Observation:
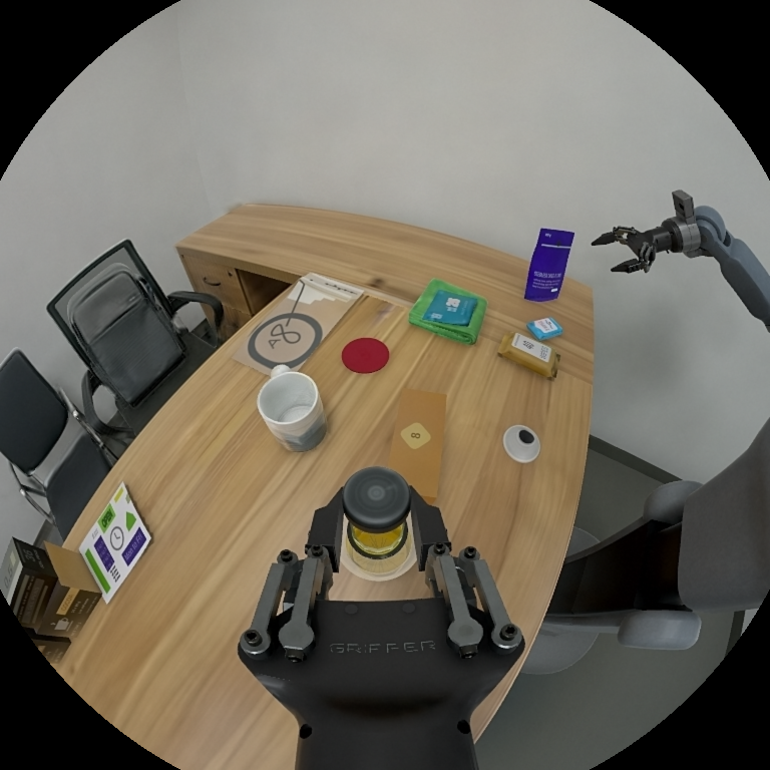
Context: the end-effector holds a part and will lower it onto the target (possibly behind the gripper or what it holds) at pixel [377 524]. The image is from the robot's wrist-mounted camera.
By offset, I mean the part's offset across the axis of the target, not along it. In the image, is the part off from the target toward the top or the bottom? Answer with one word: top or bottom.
top
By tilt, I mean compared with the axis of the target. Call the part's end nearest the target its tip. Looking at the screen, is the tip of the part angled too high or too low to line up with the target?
Too low
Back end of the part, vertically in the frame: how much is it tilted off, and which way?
11.4°, up
